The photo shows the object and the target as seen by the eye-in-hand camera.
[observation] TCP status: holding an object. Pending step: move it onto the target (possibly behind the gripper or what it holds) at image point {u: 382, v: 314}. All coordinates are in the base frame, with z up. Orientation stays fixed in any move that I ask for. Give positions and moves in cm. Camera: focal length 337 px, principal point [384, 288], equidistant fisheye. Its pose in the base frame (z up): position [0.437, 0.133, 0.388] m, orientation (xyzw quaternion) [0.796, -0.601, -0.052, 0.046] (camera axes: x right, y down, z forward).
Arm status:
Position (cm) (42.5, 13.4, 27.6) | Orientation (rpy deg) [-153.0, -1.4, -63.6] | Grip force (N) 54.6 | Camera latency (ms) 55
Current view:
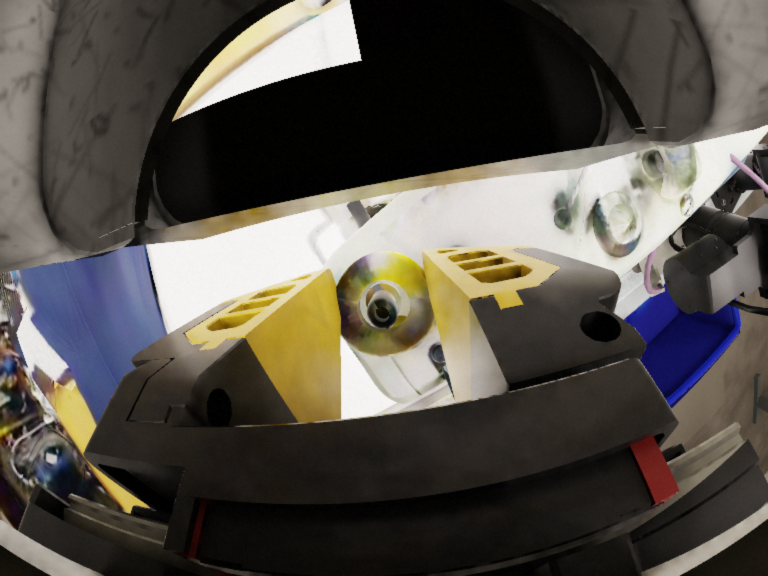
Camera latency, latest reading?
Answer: 55 ms

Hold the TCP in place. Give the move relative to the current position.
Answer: (0.0, 0.0, 0.0)

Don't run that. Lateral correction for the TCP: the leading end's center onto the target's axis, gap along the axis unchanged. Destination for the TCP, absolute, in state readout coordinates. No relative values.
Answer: (42.1, 13.3, 27.6)
